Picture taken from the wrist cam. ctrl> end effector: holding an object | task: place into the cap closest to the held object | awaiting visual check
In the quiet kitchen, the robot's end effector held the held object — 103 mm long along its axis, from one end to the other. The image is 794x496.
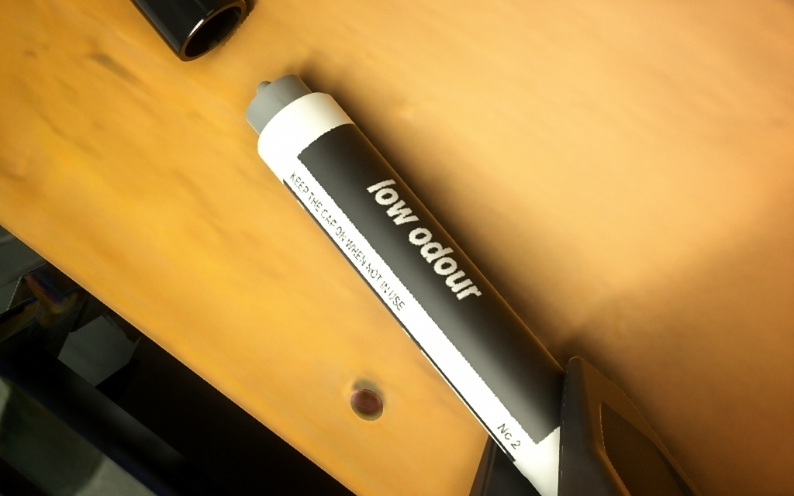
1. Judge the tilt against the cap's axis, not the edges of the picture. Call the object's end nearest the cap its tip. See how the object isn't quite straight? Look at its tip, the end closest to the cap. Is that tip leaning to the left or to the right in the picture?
Right
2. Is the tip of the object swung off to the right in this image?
Yes.
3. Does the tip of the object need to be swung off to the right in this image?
No.
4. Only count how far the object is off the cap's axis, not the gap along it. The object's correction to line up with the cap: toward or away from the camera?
Toward
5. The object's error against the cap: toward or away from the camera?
Away
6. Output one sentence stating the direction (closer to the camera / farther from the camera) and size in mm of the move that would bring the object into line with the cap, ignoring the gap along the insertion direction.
Move it 1.7 mm closer to the camera.
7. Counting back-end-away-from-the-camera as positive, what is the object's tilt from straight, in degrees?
-12 degrees
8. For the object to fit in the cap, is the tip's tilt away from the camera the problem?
Yes
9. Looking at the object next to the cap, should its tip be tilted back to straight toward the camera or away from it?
Its tip should be tilted back toward the camera.
